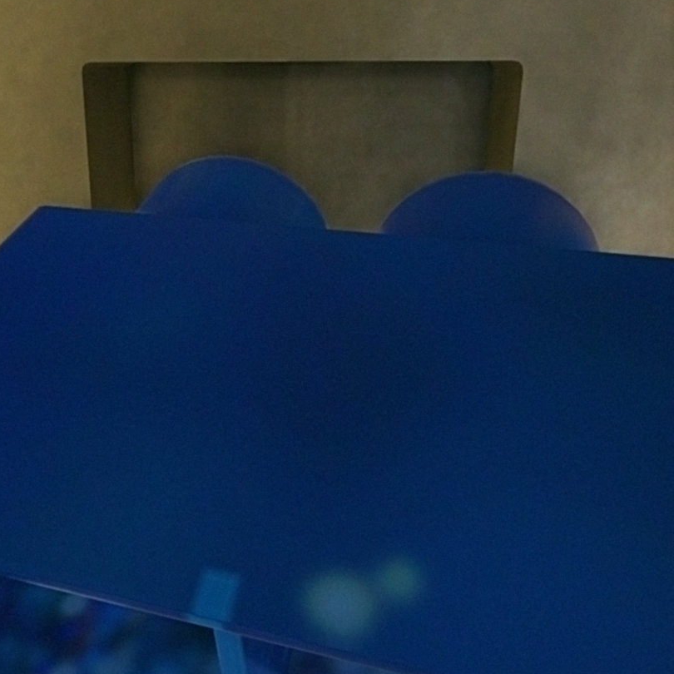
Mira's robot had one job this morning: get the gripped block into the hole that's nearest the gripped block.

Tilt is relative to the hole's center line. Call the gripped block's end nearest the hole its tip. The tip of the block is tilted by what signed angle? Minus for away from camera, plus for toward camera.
+19°
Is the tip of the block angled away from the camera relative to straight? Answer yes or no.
no
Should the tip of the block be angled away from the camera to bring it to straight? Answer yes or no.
yes
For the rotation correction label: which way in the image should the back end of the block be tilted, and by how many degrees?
Right, 4°
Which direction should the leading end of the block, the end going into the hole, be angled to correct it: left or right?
left
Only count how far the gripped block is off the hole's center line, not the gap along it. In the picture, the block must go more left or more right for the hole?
More left
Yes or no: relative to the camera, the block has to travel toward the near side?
Yes
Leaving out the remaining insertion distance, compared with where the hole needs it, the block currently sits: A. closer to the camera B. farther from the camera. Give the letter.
B
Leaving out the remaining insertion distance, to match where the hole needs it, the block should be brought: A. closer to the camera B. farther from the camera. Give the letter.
A
